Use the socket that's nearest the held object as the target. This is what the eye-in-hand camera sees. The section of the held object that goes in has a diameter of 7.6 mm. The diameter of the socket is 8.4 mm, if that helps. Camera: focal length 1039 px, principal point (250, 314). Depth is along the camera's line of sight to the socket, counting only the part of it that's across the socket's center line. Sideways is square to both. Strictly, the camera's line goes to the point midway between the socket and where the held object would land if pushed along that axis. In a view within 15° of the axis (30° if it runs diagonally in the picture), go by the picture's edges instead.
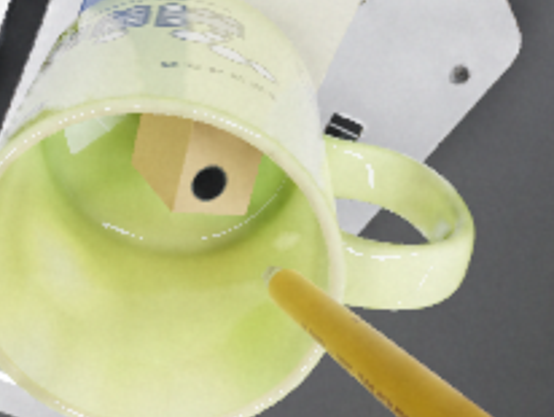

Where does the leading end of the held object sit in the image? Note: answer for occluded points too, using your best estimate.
(271, 275)

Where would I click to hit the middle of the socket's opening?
(209, 183)

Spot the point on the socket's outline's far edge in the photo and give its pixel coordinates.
(218, 194)

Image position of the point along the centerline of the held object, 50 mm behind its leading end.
(352, 342)

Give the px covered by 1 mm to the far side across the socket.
3.5

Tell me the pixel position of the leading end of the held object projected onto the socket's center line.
(294, 275)

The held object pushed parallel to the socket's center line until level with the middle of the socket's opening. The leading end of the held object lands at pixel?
(189, 182)

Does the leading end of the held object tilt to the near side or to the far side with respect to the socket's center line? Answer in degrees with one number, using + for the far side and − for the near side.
+23

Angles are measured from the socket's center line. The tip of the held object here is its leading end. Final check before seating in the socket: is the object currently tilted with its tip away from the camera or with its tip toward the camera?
It is tilted with its tip 23° away from the camera.

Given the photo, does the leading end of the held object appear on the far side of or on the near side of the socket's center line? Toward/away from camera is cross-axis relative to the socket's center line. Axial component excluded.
Near side
